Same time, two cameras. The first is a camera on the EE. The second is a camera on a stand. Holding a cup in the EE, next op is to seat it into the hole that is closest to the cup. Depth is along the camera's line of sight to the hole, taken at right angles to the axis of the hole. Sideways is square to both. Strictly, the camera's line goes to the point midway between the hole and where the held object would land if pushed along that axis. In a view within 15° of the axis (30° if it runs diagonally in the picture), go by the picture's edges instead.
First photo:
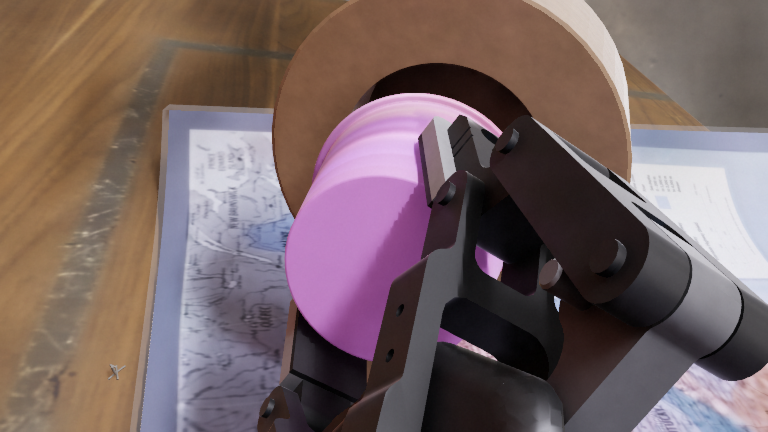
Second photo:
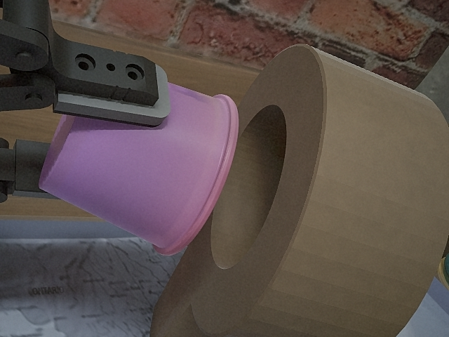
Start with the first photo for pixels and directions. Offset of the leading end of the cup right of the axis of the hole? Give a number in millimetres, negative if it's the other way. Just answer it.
-1.2

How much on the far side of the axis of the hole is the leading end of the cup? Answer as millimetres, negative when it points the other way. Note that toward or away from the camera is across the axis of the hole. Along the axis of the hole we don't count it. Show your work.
The first photo: leading end at [418, 199], hole at [440, 165]
The second photo: leading end at [195, 175], hole at [244, 185]
Let g be the gap along the axis, d the offset away from the first photo's camera, and s the offset to the right in the first photo
s ≈ -1.2 mm
In the first photo it looks 12.6 mm out along the axis: 0.43 g + 0.9 d + 0.01 s = 12.6
In the second photo it looks 20.2 mm out along the axis: 0.95 g + 0.23 d - 0.23 s = 20.2
Solving: g = 19.9 mm, d = 4.5 mm
So: 4.5

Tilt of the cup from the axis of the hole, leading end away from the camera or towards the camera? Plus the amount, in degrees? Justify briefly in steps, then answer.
Leading end at [418, 199]
50 mm back along its center line: [387, 267]
If it were straight, that would be at [375, 282]
The difference has a component of 18.2 px towards the camera
At about 3.27 px/mm, that's 18.2 / 3.27 = 5.6 mm
Its rear end leans asin(5.6 / 50) = 6° that way, so its leading end points away from the camera
So: away, 6 degrees

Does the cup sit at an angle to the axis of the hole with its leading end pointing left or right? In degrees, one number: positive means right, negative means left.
-1

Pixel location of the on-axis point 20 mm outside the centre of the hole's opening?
[428, 190]

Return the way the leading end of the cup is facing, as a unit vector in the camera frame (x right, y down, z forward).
[0.20, -0.36, 0.91]

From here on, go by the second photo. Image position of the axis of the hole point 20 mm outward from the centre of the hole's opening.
[199, 170]

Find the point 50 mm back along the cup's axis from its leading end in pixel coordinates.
[75, 126]

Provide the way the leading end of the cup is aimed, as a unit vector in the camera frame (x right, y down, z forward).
[0.86, 0.36, 0.36]

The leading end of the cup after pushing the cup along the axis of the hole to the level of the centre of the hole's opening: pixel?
[240, 189]

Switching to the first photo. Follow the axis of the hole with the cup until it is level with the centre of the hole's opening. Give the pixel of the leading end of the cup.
[431, 174]

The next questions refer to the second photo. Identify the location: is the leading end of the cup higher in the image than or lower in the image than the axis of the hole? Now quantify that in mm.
lower, 2.4 mm

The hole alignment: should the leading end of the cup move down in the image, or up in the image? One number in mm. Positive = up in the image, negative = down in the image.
2.4

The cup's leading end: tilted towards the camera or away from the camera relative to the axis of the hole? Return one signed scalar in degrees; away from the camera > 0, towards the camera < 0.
5

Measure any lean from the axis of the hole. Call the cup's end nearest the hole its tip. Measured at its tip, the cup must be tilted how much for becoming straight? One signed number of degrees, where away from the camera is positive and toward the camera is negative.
-5°

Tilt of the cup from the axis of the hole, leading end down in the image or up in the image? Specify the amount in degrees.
down, 4 degrees

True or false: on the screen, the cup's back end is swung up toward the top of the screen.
True
